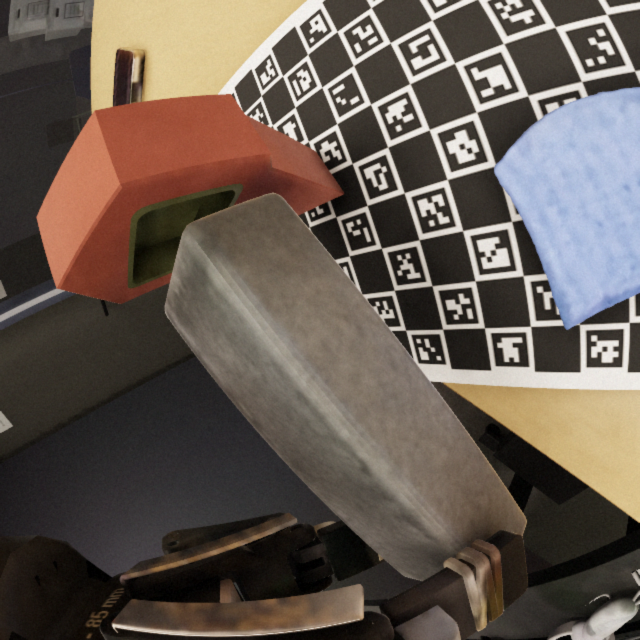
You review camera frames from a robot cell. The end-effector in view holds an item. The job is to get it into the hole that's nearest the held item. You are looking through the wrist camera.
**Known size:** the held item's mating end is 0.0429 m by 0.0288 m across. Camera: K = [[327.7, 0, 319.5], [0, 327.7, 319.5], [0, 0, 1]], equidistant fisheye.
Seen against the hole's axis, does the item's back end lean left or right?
Right

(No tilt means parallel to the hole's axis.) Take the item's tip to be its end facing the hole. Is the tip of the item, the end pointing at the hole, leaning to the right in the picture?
No

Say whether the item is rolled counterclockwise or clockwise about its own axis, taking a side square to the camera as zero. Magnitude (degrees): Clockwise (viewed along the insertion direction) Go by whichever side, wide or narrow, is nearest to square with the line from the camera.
31 degrees clockwise

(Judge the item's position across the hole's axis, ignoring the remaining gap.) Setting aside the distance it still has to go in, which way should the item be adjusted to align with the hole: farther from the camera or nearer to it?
Farther

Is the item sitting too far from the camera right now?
No

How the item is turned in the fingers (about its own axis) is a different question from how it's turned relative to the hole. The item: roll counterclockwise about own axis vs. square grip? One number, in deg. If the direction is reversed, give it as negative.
-17

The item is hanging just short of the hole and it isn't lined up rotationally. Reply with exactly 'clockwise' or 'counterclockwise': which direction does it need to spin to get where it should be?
counterclockwise

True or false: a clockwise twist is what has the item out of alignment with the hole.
True
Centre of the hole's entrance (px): (177, 241)
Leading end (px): (210, 252)
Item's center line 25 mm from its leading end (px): (267, 325)
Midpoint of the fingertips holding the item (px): (461, 531)
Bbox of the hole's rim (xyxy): [132, 187, 239, 286]
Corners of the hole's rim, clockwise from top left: (138, 214), (239, 187), (202, 258), (132, 286)
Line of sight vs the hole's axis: 66 degrees
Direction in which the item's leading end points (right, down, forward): [-0.63, -0.78, -0.02]

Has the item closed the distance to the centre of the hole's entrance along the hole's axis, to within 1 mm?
No
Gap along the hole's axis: 14.8 mm
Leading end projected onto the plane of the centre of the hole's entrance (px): (188, 208)
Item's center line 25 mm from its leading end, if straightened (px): (256, 333)
